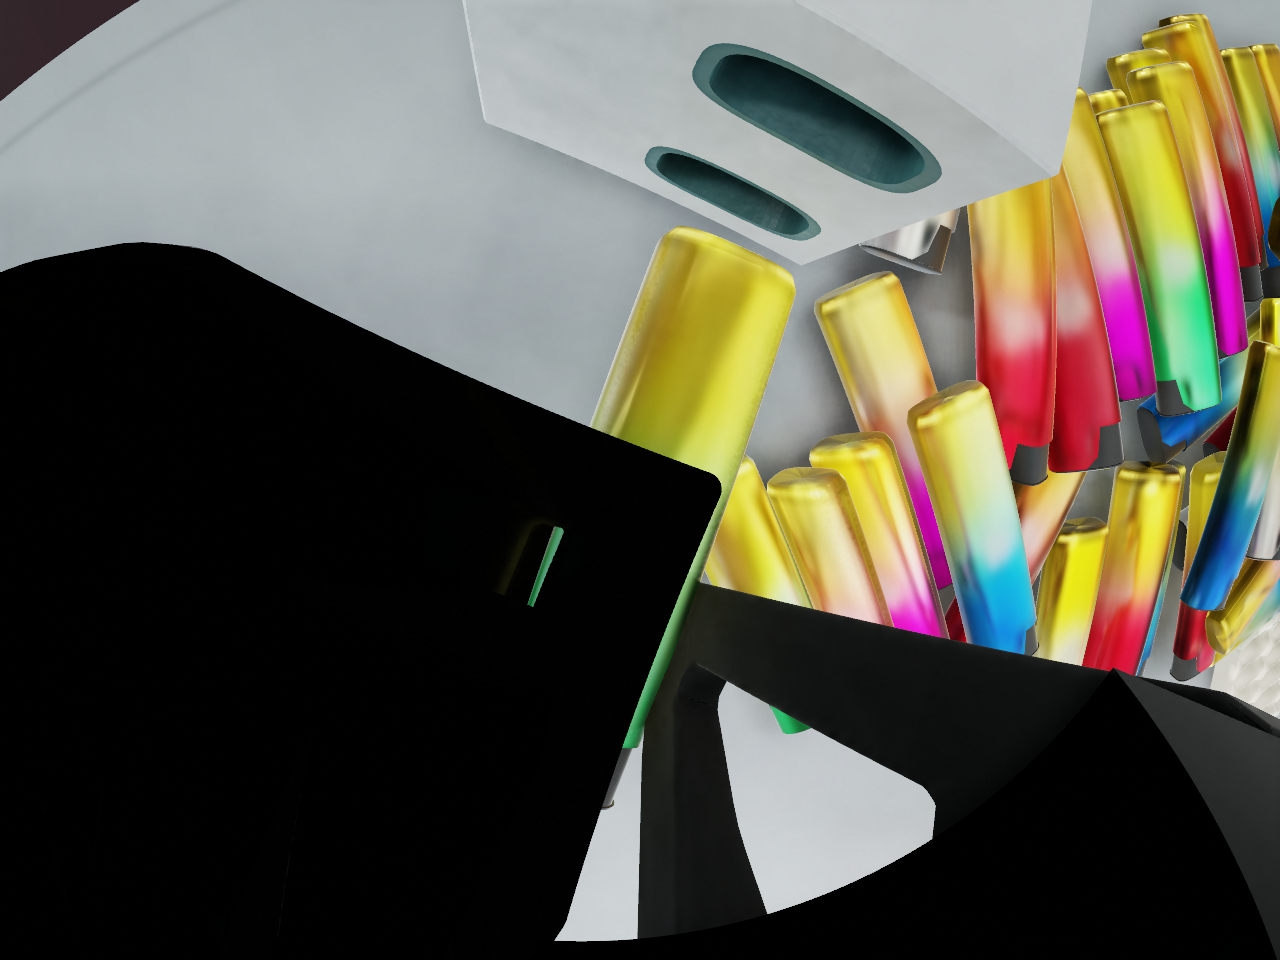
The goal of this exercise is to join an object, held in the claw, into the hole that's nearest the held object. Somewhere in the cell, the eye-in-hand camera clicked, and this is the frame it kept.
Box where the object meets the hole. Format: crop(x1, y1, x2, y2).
crop(520, 40, 1060, 580)
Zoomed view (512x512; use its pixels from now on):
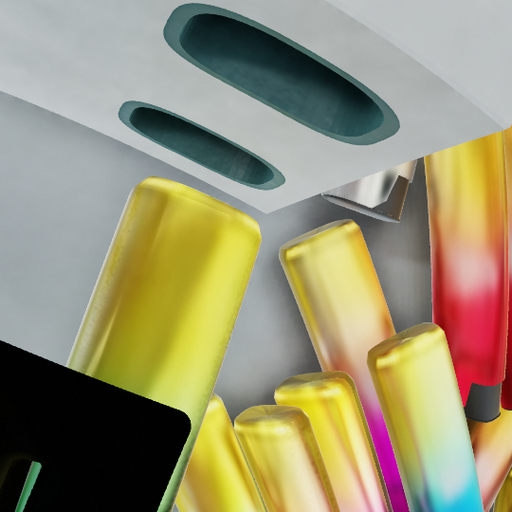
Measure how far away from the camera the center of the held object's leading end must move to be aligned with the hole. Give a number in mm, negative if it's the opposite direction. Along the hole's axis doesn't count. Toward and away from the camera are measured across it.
1.7
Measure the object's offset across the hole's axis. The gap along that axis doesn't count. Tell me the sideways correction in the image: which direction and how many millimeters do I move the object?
Left, 3.4 mm
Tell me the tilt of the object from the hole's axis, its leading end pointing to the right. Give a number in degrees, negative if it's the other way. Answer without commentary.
-4
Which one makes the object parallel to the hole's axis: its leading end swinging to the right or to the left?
Right
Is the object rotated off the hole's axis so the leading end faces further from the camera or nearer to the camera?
Further
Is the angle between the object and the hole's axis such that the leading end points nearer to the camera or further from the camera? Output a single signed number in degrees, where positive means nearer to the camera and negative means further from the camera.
-7
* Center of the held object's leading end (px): (200, 202)
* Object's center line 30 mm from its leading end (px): (136, 388)
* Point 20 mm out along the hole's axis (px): (152, 259)
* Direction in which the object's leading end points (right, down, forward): [0.33, -0.94, 0.04]
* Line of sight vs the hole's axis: 69 degrees
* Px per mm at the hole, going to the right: 6.4
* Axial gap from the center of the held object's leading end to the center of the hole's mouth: 9.2 mm
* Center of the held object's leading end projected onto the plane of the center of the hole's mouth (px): (222, 152)
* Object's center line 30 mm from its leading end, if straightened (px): (122, 384)
